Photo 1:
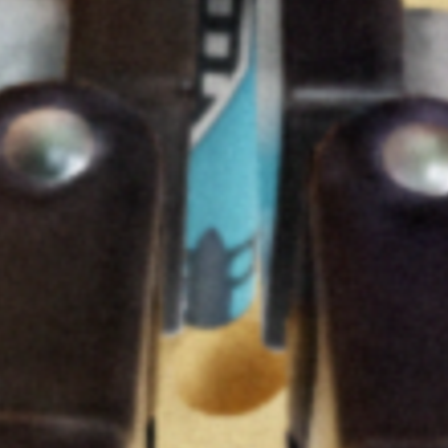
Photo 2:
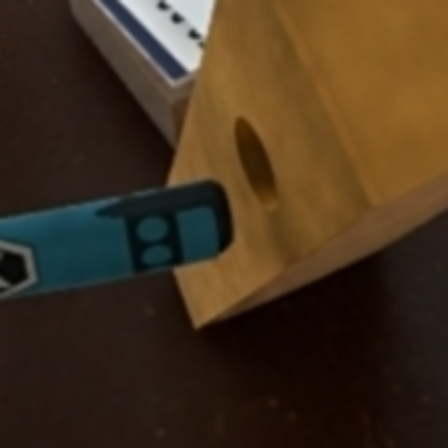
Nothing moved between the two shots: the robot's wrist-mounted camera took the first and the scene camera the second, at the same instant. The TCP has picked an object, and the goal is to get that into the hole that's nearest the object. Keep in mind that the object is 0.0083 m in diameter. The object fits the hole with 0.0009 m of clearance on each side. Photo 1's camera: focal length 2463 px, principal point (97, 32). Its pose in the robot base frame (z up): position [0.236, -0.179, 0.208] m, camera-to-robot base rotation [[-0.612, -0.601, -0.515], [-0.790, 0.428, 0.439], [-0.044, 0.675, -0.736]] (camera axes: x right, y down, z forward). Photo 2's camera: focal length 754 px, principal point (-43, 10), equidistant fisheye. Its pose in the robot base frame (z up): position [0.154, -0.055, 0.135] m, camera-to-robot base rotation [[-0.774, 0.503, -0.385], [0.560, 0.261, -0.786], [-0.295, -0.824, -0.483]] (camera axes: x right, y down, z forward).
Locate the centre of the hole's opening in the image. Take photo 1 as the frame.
(230, 366)

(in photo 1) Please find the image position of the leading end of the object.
(203, 304)

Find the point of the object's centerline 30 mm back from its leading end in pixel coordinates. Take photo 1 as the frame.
(219, 34)

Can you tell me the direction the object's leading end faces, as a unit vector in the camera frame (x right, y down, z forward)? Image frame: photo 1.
[-0.01, 0.72, 0.69]

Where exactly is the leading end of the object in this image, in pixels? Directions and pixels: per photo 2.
(231, 211)

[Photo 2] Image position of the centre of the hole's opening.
(255, 163)

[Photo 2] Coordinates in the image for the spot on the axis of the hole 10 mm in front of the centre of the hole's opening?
(163, 199)

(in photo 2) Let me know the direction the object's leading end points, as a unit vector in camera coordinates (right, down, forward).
[0.96, -0.22, -0.17]

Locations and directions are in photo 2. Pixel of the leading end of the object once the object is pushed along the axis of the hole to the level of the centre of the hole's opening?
(263, 198)

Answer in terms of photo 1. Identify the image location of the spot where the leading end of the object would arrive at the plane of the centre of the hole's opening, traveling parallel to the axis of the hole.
(210, 333)

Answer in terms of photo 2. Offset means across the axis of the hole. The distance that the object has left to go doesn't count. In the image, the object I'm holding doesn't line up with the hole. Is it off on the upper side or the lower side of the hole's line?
lower

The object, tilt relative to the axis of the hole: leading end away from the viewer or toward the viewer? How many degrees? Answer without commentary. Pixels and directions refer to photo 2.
toward, 6 degrees

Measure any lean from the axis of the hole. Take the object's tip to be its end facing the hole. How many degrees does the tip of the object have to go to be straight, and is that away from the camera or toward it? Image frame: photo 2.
6°, away from the camera

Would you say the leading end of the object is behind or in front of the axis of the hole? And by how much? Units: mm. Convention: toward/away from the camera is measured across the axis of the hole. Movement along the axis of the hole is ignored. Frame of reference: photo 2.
behind, 1.7 mm

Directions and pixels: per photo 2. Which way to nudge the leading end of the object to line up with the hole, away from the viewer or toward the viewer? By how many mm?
toward, 1.7 mm

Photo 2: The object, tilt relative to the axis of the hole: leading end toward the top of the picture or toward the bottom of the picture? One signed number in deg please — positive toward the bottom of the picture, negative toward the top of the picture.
9

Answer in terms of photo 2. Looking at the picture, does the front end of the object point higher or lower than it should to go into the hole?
lower
